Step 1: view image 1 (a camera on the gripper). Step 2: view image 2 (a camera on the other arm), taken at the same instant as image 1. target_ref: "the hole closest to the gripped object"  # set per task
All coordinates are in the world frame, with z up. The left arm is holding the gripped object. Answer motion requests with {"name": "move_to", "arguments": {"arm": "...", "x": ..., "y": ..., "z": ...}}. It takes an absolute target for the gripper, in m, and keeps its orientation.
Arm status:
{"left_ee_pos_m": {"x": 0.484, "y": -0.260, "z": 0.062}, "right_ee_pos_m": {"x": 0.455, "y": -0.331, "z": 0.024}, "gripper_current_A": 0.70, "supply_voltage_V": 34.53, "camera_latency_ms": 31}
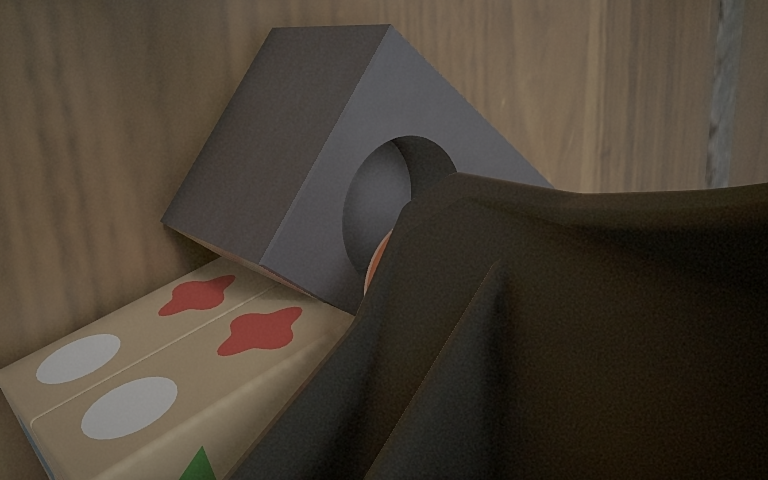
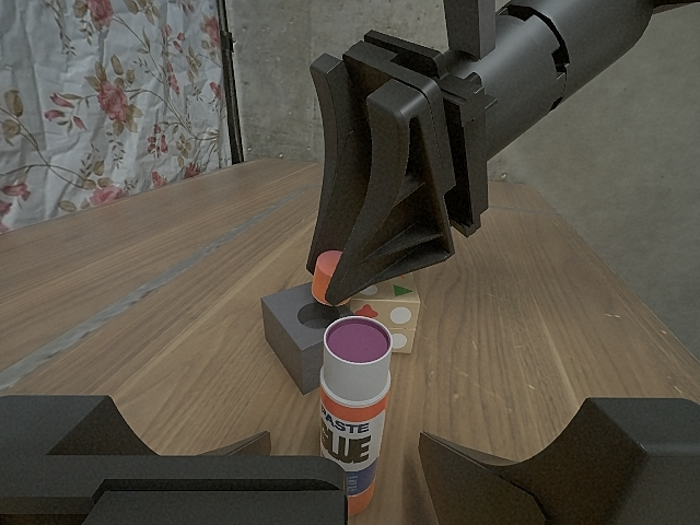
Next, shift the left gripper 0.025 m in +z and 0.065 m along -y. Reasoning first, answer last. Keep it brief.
Now at {"x": 0.484, "y": -0.260, "z": 0.062}
Move by {"x": 0.000, "y": -0.065, "z": 0.025}
x: 0.484 + 0.000 = 0.484
y: -0.260 - 0.065 = -0.325
z: 0.062 + 0.025 = 0.087
Answer: {"name": "move_to", "arguments": {"arm": "left", "x": 0.484, "y": -0.325, "z": 0.087}}
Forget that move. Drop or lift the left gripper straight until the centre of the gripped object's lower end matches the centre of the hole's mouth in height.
{"name": "move_to", "arguments": {"arm": "left", "x": 0.484, "y": -0.260, "z": 0.048}}
